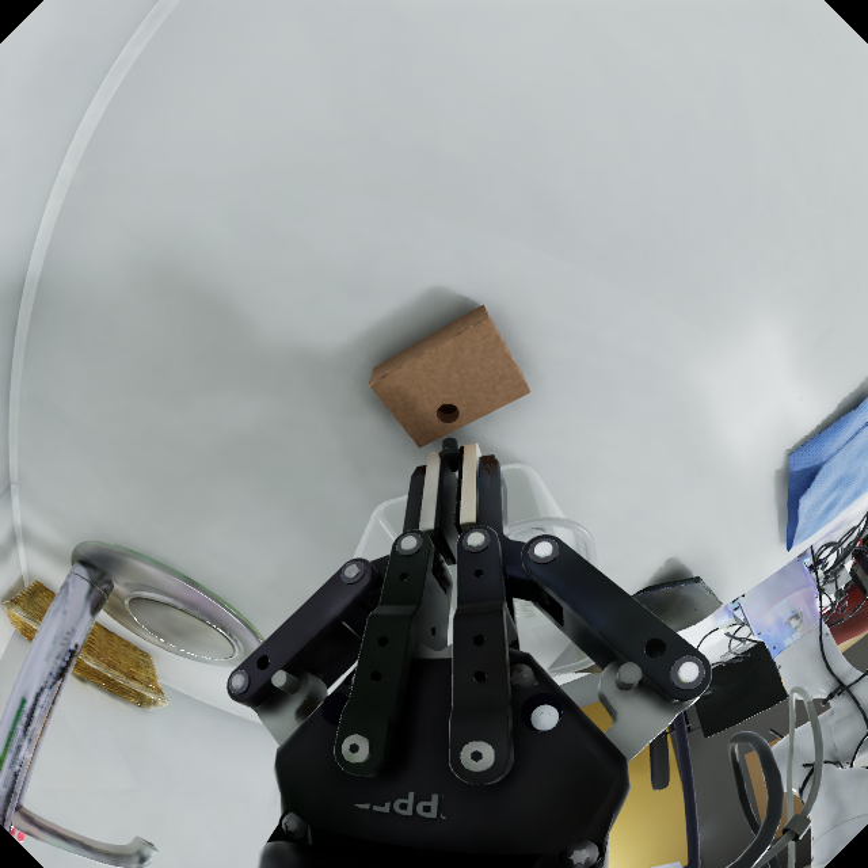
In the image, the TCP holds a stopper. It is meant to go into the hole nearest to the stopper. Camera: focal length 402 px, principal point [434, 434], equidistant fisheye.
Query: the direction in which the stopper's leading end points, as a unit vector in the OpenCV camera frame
[-0.05, -0.68, 0.74]
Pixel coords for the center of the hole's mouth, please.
[447, 413]
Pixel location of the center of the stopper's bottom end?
[449, 441]
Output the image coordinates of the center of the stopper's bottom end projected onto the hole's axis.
[448, 431]
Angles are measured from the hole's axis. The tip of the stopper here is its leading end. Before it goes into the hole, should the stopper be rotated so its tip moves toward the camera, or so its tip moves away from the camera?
It should be rotated so its tip moves away from the camera.
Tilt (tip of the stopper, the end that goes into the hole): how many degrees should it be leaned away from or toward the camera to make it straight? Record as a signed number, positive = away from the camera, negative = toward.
8°
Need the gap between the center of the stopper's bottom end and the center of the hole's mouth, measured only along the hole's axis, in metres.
0.0118 m
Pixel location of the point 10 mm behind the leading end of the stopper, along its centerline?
[451, 461]
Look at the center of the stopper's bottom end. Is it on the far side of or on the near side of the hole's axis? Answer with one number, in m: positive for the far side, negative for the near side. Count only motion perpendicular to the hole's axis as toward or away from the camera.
0.0049
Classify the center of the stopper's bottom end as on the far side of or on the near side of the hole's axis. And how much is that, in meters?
Far side, 0.0049 m
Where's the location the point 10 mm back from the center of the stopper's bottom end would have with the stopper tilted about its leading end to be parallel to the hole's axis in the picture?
[450, 458]
